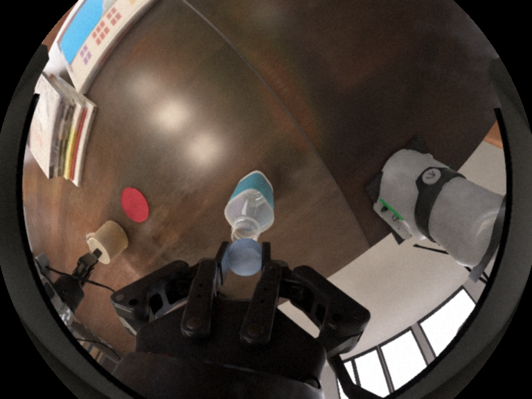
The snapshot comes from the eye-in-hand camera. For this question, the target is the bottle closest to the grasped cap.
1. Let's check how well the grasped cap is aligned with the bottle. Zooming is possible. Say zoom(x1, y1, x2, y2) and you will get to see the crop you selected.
zoom(190, 200, 290, 300)
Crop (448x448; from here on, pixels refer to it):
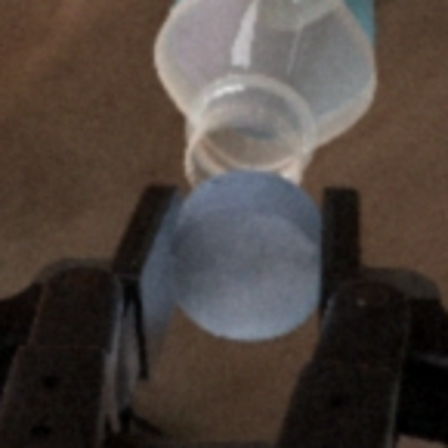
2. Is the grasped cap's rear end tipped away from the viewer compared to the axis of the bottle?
No
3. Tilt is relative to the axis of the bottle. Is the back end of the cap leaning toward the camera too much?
Yes
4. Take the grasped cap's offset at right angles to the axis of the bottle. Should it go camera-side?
No.
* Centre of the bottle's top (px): [242, 171]
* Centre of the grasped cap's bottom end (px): [251, 238]
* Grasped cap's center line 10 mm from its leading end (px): [247, 262]
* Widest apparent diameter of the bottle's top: 118 px
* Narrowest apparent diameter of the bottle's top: 95 px
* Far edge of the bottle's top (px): [233, 217]
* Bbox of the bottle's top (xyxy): [185, 121, 300, 218]
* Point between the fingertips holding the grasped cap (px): [251, 230]
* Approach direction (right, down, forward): [0.02, -0.39, 0.92]
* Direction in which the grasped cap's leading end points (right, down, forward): [-0.02, -0.19, 0.98]
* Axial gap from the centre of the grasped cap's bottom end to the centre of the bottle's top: 24.0 mm
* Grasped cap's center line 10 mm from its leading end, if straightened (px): [245, 270]
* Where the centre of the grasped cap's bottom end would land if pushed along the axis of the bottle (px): [263, 171]
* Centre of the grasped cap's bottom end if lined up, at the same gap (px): [228, 238]
